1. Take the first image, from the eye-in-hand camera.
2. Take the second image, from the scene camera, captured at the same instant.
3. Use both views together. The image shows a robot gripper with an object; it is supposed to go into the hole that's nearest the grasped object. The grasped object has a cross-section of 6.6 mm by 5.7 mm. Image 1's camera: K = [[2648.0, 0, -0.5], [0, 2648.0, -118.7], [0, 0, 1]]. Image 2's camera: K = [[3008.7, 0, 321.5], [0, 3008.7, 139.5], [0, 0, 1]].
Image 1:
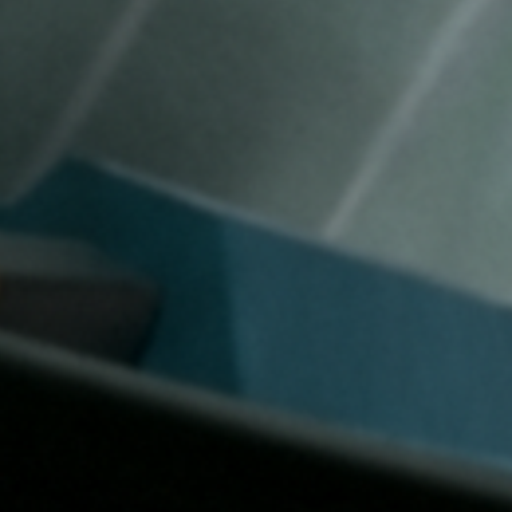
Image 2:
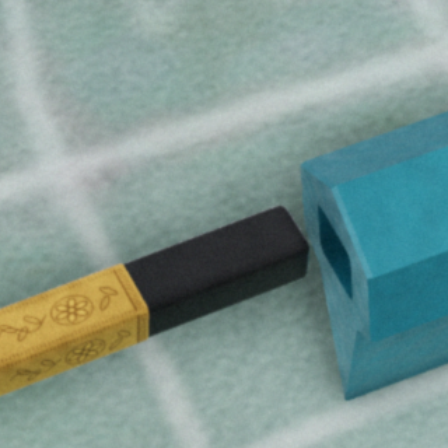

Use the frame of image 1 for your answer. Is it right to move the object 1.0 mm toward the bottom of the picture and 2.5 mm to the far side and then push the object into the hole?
Not yet. Tilt the object's back end 4.5° toward the top of the picture and 2.4° to the far side, pivoting on its leading end. Roll it 6.4° counterclockwise, as seen from its back end. Then make that move, and push it straight in.
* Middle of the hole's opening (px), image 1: (84, 336)
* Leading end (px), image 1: (99, 320)
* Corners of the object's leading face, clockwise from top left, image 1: (82, 237), (171, 288), (117, 404), (30, 351)
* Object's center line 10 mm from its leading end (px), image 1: (5, 316)
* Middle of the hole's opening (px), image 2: (335, 252)
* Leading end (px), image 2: (298, 239)
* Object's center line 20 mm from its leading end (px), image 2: (116, 308)
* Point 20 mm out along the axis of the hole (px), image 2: (150, 319)
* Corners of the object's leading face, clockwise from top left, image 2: (284, 199), (314, 246), (311, 278), (282, 232)
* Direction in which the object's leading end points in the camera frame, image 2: [0.89, -0.33, 0.32]
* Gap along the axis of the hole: 3.4 mm
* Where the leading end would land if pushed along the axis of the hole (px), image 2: (328, 228)
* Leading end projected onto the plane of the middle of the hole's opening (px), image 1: (130, 327)
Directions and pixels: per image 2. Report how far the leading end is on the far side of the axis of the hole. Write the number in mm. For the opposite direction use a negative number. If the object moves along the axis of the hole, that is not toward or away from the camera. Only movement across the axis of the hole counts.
-0.9
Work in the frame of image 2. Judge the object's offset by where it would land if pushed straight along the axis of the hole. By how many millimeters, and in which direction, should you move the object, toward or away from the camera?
0.9 mm away from the camera
